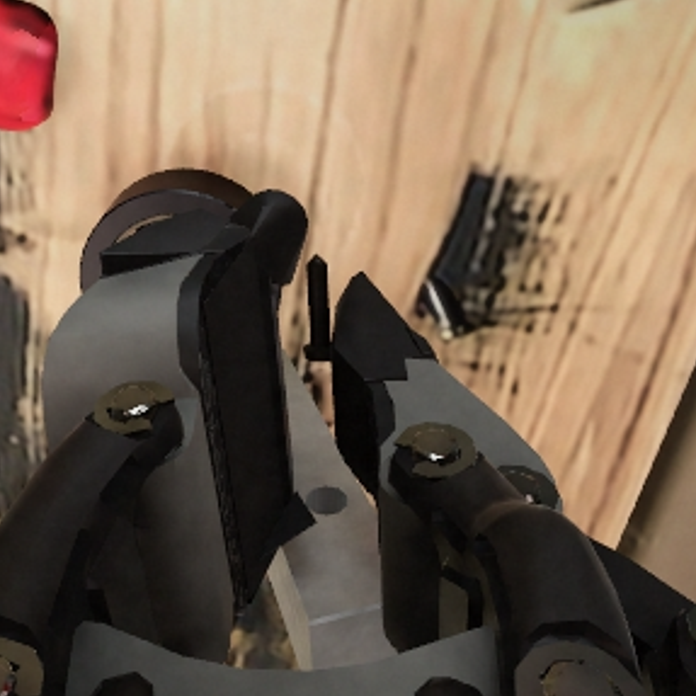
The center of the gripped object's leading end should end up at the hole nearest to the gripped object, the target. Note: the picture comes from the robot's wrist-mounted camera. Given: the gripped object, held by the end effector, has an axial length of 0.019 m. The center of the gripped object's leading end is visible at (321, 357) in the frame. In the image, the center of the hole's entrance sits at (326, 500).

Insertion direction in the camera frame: [0.09, 0.91, 0.41]
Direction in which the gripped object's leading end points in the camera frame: [0.07, 0.97, 0.24]
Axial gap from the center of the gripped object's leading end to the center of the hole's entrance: 32.0 mm
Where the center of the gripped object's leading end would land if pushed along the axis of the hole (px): (329, 500)

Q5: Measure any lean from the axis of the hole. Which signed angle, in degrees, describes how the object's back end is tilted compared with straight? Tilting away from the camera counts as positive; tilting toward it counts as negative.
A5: +10°

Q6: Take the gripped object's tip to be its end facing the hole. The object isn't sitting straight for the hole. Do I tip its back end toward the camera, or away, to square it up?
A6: Toward
